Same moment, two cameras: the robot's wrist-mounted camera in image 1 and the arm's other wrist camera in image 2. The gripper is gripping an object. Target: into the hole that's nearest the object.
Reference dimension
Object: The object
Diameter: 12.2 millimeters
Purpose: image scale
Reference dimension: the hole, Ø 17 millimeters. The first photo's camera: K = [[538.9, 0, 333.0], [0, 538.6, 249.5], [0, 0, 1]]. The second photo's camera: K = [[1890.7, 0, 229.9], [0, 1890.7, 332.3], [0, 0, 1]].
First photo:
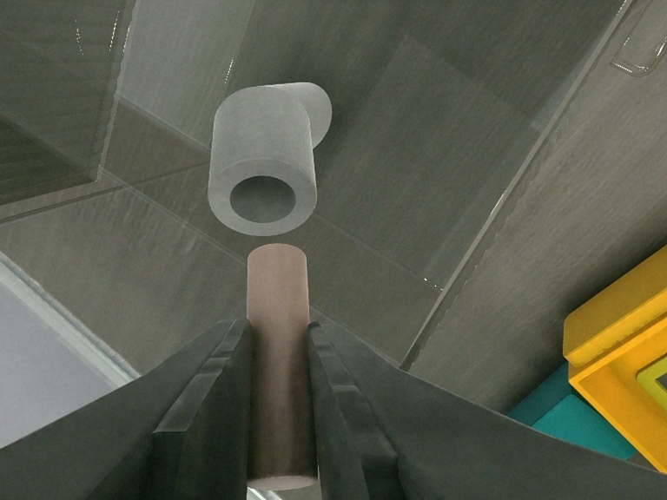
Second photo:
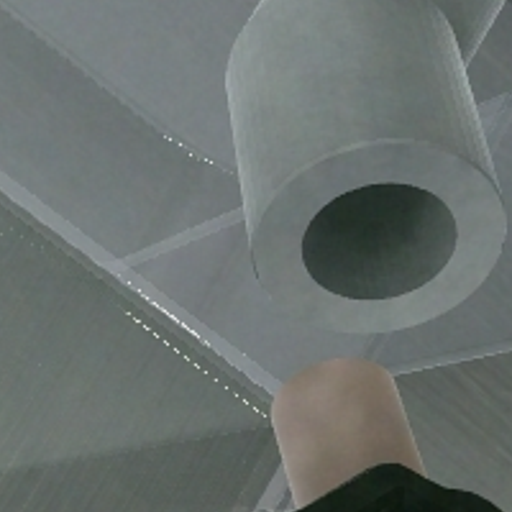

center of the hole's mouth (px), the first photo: [263, 200]
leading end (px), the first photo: [277, 259]
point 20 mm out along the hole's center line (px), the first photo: [263, 260]
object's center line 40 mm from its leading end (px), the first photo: [280, 458]
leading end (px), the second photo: [333, 401]
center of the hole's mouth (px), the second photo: [379, 243]
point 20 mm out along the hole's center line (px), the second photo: [408, 375]
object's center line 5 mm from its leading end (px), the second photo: [345, 441]
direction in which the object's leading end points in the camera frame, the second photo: [-0.19, -0.72, 0.67]
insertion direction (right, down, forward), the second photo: [-0.09, -0.70, 0.71]
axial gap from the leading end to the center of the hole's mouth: 28.6 mm
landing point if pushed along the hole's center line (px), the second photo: [298, 205]
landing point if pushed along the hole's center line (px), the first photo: [274, 169]
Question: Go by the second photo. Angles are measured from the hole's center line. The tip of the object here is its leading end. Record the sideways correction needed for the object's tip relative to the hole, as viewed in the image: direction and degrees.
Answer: Right, 5.5°
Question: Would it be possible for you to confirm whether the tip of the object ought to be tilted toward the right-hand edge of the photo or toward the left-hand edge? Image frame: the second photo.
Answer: It ought to be tilted toward the right-hand edge.
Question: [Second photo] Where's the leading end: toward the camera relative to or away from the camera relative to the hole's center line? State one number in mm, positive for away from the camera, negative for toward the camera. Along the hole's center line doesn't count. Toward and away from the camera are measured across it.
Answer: -7.6
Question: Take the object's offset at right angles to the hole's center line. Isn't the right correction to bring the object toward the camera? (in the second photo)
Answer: No
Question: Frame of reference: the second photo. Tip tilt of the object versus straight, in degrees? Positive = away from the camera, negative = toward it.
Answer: -3.4°
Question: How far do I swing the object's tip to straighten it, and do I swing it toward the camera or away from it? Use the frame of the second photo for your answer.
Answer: 3.4°, away from the camera
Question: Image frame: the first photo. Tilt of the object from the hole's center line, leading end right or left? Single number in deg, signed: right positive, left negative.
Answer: 0.3
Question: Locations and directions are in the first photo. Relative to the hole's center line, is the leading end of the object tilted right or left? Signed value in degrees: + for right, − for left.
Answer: 0.3
